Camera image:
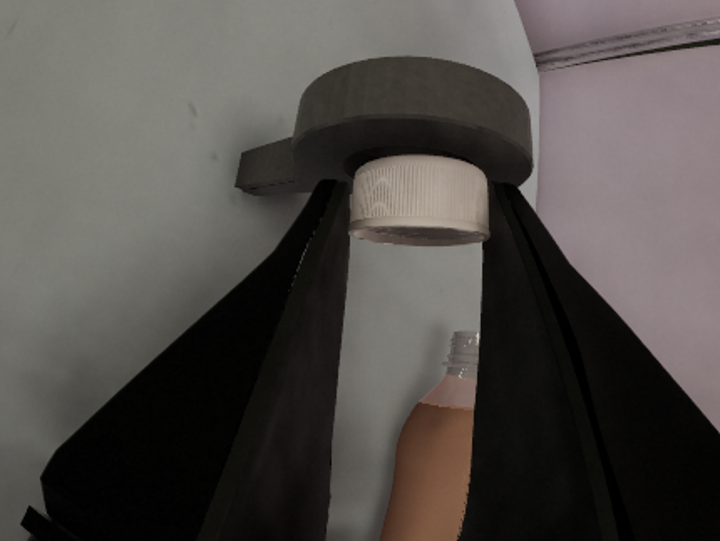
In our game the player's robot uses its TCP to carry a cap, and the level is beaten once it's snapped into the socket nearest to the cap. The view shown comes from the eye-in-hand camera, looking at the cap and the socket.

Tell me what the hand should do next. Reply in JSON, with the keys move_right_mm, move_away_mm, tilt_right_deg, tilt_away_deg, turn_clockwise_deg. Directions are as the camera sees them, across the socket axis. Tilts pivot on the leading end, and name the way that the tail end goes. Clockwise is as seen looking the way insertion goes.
{"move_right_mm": -2.3, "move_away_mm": 4.6, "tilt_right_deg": -2, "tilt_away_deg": -2, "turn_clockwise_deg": 0}
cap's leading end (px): [420, 175]
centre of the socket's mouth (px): [411, 173]
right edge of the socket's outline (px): [479, 177]
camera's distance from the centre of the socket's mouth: 9.0 cm
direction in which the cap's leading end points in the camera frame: [0.06, -0.96, 0.28]
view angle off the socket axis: 71°
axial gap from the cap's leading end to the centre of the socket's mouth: 1.9 mm
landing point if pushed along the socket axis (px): [421, 167]
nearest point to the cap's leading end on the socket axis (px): [410, 181]
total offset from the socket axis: 5.1 mm
